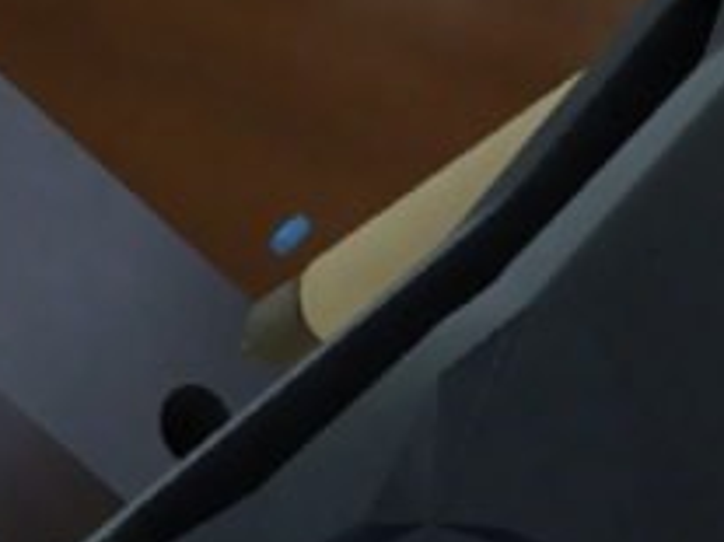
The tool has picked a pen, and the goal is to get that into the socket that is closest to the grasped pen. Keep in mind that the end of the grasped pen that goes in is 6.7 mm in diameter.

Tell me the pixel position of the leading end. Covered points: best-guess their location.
(244, 354)
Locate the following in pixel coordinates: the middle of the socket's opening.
(196, 426)
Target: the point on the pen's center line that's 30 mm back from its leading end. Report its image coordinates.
(398, 252)
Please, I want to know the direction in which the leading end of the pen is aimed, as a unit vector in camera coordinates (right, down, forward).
[-0.45, 0.49, 0.75]
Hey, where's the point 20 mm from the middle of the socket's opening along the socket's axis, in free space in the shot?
(298, 362)
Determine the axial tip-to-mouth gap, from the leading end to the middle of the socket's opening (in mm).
18.7 mm
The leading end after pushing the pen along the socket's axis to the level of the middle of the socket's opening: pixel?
(151, 415)
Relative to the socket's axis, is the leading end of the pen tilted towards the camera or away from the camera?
away
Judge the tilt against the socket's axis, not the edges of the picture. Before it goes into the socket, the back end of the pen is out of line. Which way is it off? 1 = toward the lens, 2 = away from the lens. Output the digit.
1
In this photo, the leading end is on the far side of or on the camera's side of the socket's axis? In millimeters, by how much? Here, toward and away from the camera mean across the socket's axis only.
camera's side, 4.1 mm
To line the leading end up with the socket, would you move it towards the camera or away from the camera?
away
